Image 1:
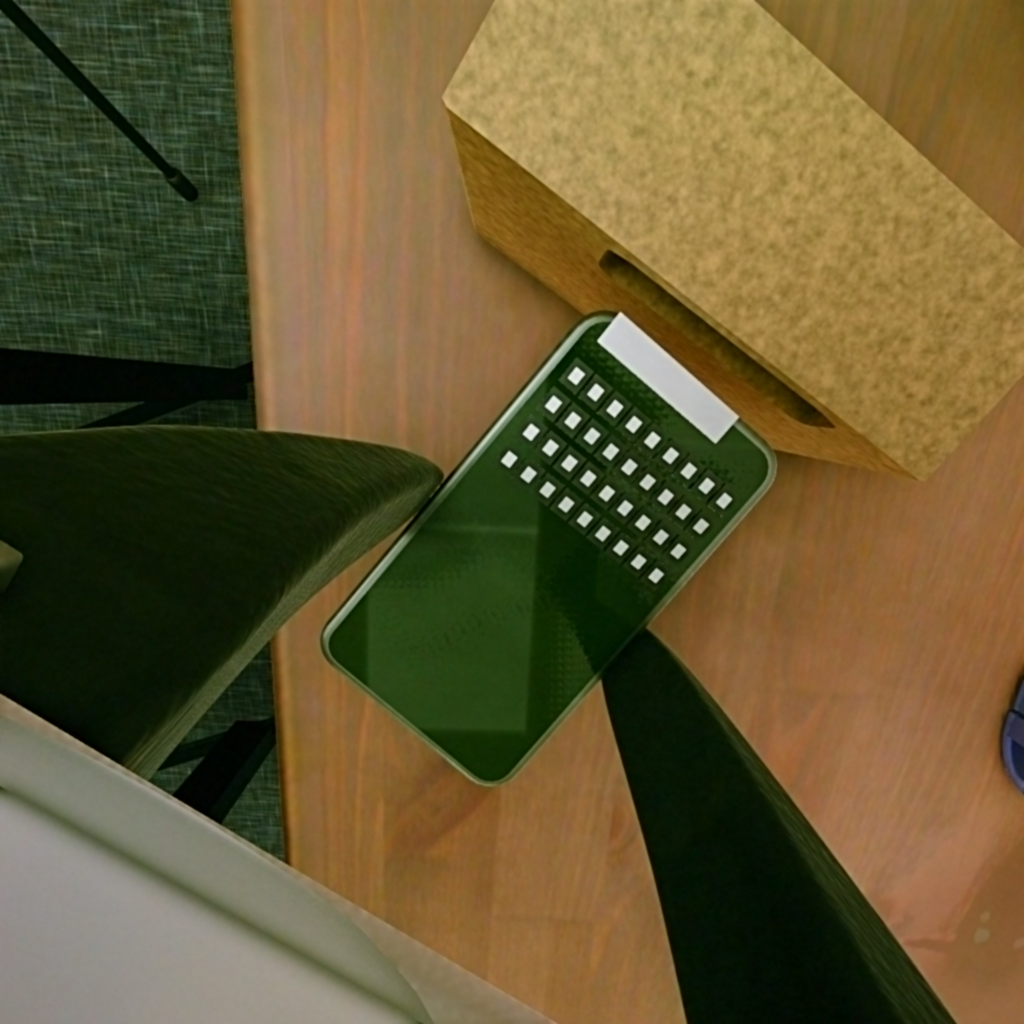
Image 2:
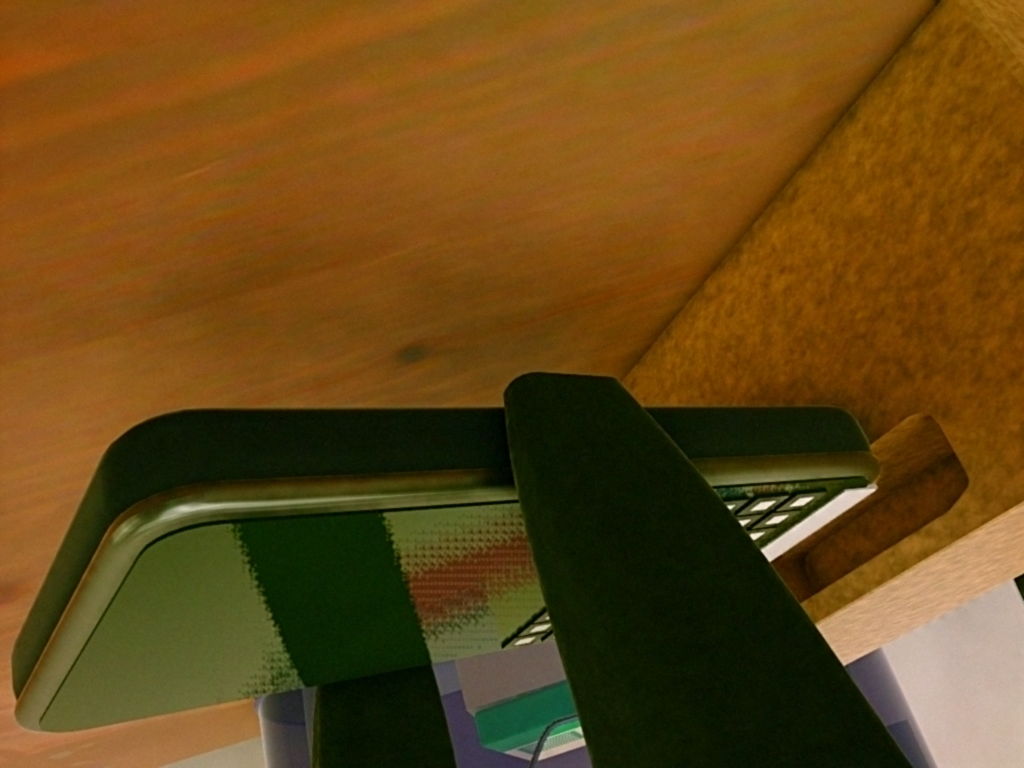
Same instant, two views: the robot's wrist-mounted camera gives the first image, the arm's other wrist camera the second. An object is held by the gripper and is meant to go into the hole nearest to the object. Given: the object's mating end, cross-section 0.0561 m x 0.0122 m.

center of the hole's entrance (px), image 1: (715, 345)
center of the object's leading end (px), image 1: (691, 379)
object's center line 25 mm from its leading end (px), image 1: (616, 470)
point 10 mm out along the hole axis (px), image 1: (683, 386)
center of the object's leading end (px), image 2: (770, 521)
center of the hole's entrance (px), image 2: (819, 537)
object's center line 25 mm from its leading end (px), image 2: (647, 535)
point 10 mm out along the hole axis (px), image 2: (772, 543)
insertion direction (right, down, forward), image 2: [0.89, -0.01, 0.46]
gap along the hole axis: 7.0 mm
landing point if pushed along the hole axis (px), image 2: (803, 517)
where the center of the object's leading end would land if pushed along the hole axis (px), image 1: (712, 351)

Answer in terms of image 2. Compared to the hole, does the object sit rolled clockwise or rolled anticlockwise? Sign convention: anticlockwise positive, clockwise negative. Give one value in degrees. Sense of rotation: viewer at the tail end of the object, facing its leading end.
0

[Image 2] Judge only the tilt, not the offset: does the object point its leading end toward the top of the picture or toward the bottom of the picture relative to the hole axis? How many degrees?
1 deg up

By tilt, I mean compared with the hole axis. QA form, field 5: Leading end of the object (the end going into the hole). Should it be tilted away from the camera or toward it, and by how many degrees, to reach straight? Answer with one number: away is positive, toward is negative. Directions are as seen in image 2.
-4°

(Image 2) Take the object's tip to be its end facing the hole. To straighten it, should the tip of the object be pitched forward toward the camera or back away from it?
The tip should be pitched forward toward the camera.

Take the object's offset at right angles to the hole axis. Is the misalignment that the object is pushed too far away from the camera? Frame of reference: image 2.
Yes

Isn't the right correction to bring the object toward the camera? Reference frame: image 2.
Yes

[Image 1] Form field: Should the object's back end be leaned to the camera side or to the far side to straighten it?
The back end should be leaned 3° to the far side.
